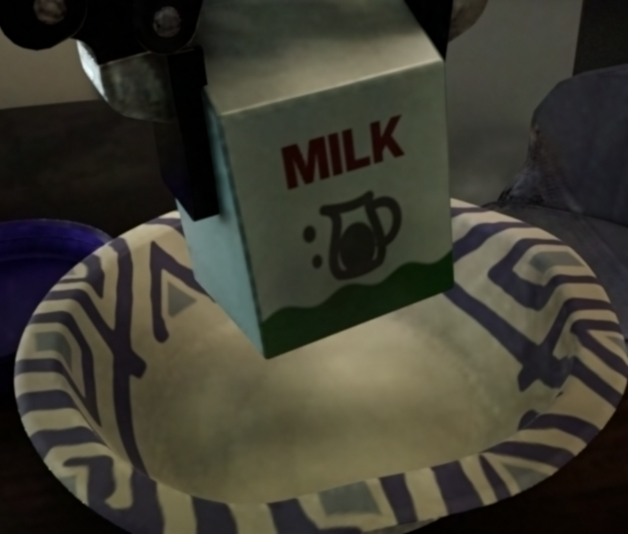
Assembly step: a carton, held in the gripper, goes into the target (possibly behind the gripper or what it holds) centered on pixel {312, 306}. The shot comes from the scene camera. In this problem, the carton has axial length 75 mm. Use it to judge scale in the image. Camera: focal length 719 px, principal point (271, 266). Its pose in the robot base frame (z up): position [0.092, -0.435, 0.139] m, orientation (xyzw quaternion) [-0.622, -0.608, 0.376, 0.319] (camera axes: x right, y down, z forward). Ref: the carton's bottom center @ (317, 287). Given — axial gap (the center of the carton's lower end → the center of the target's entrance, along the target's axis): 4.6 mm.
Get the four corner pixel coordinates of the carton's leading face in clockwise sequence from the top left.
(195, 282), (353, 229), (457, 292), (267, 366)
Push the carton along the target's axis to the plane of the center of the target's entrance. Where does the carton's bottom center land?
(317, 301)
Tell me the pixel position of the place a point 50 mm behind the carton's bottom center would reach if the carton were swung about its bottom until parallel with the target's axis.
(306, 98)
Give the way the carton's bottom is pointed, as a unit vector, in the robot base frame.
[0.08, 0.08, -0.99]
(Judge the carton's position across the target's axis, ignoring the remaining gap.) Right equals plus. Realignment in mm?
-1.4 mm
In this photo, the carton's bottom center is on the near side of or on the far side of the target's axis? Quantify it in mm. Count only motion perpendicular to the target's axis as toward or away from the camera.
Far side, 2.1 mm
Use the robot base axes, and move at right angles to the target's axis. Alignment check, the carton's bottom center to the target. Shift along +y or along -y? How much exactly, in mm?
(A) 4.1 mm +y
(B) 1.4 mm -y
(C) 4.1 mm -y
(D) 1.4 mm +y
B
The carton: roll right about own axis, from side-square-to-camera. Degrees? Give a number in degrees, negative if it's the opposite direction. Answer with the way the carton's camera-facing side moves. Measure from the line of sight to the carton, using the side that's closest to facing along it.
23
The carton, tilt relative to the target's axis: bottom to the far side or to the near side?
Near side
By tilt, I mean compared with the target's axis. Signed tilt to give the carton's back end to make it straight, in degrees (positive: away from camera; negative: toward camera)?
-4°
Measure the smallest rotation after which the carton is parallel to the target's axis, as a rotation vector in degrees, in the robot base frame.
[-5, 4, 0]
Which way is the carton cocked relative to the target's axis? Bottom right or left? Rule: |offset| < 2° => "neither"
Right
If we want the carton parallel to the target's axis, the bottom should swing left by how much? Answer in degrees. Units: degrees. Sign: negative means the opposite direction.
5
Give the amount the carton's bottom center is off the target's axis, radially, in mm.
2.5 mm
